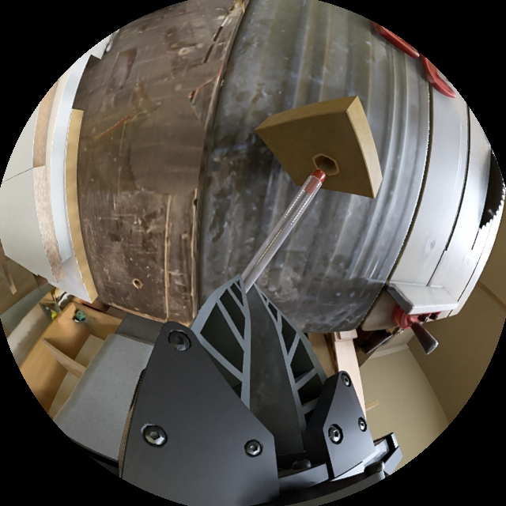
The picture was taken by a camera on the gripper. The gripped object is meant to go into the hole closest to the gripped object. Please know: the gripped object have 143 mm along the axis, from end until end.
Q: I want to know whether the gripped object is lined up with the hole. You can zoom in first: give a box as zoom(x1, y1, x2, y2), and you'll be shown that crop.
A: zoom(280, 130, 390, 240)
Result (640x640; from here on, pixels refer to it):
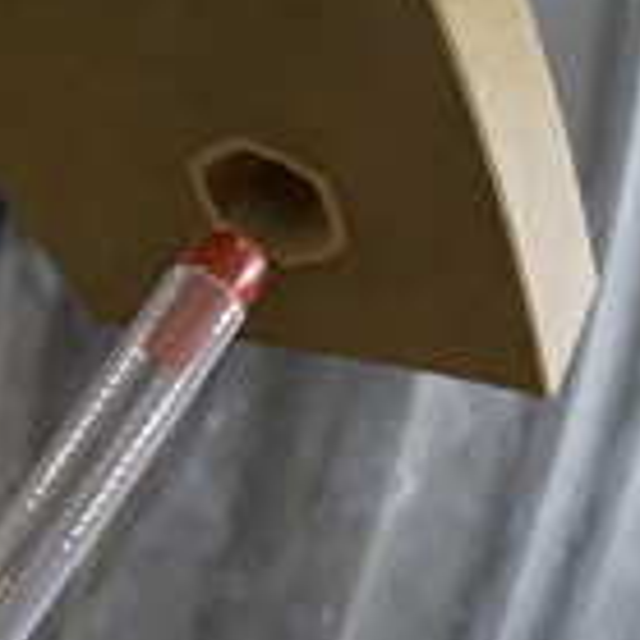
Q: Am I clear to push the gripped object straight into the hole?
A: No. Tilt the gripped object's back end 12° to the near side, pivoting on its leading end. Move the gripped object 2.3 mm to the far side. Then guide it straight in.
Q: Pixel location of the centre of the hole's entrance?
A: [266, 203]
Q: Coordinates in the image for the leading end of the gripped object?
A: [239, 244]
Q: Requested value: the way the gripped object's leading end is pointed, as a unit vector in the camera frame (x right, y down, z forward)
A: [0.56, -0.81, -0.16]
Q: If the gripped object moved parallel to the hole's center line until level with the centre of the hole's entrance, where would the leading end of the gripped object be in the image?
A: [274, 190]
